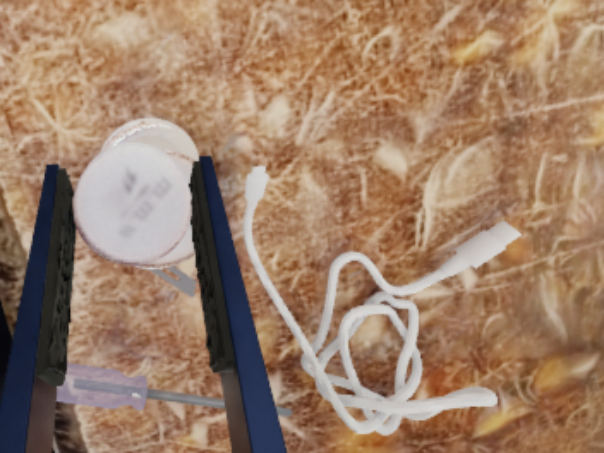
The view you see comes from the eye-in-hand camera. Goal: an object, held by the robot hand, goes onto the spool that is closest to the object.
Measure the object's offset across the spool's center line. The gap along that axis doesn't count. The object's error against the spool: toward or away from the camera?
Toward
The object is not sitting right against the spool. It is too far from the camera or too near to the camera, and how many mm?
Too near to the camera, by 14.6 mm.
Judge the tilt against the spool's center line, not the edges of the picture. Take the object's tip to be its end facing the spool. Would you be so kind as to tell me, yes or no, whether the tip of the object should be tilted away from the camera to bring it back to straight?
No
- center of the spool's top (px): (155, 211)
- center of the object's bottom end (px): (132, 197)
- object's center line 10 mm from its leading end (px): (132, 207)
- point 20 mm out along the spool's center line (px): (160, 243)
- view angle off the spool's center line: 31°
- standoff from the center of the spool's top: 13.2 mm
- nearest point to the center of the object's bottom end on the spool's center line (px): (158, 231)
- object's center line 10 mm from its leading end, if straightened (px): (133, 212)
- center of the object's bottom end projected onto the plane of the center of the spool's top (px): (132, 180)
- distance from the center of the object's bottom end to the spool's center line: 16.6 mm
